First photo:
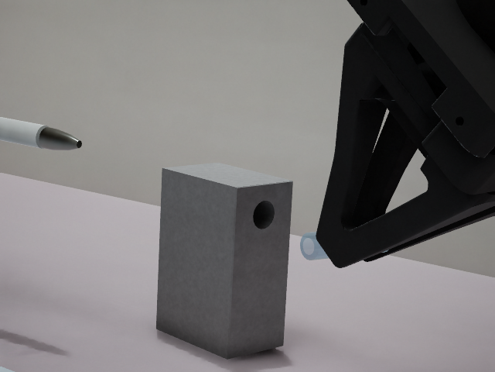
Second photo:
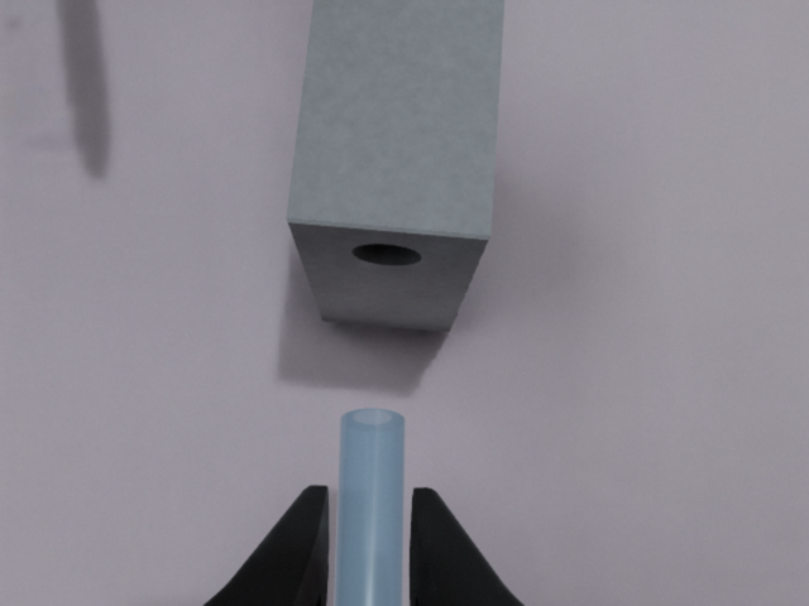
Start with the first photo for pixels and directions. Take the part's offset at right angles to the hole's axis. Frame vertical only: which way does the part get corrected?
Toward the top
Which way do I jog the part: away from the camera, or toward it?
toward
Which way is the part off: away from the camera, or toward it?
away
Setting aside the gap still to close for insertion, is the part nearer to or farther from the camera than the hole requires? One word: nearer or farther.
farther
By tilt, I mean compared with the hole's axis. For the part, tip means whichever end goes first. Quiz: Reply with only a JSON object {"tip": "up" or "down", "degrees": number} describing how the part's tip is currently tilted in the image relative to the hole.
{"tip": "down", "degrees": 17}
